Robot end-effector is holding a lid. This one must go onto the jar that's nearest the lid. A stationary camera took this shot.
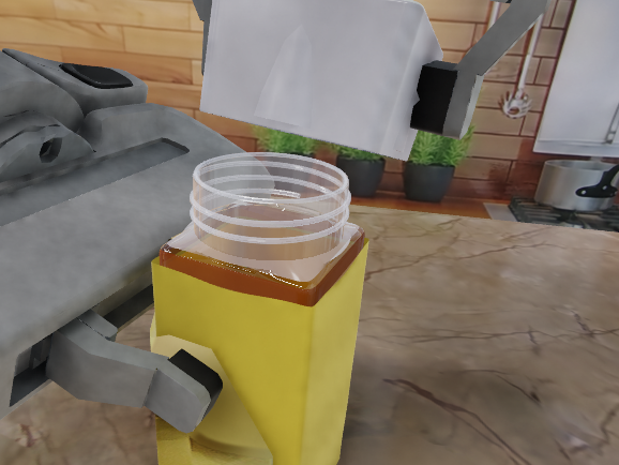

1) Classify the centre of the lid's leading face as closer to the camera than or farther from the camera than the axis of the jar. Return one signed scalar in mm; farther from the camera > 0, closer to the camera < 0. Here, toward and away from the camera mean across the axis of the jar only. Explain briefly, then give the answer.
Leading end at [311, 138], jar at [271, 173]
Gap along the axis ≈ 12.1 mm
Pushed straight on, it lands at [308, 177]
Its miss has a component of 2.1 px closer to the camera
Scale that way ≈ 0.99 px/mm
Offset = 2.1 / 0.99 = 2.1 mm
Final answer: -2.1
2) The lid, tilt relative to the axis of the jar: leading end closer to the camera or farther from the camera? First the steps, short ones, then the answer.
If it were straight, the lid would be seen about 76° from end-on
It's seen about 90° from end-on
Its upper end leans 90 - 76 = 14° farther from the camera, so its leading end points closer to the camera
Final answer: Closer
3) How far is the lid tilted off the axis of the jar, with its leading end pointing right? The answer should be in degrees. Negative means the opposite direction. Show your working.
Leading end at [311, 138]
30 mm back along its center line: [336, 33]
If it were straight, that would be at [320, 29]
The difference has a component of 17.8 px right
At about 3.59 px/mm, that's 17.8 / 3.59 = 5.0 mm
Its upper end leans asin(5.0 / 30) = 10° that way, so its leading end points left
Final answer: -10
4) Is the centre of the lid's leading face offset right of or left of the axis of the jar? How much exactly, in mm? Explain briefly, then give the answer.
Leading end at [311, 138], jar at [271, 173]
Gap along the axis ≈ 12.1 mm
Pushed straight on, it lands at [308, 177]
Its miss has a component of 37.3 px right
Scale that way ≈ 3.25 px/mm
Offset = 37.3 / 3.25 = 11.5 mm
Final answer: Right, 11.5 mm
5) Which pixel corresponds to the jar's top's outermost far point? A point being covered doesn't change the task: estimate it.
[275, 152]
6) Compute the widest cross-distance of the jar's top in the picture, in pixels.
156 px
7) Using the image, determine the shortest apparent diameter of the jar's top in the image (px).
48 px
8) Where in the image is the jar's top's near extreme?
[267, 200]
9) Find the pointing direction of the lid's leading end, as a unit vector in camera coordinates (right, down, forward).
[-0.23, 0.95, 0.21]
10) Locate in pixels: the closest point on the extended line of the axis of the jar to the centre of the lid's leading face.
[273, 134]
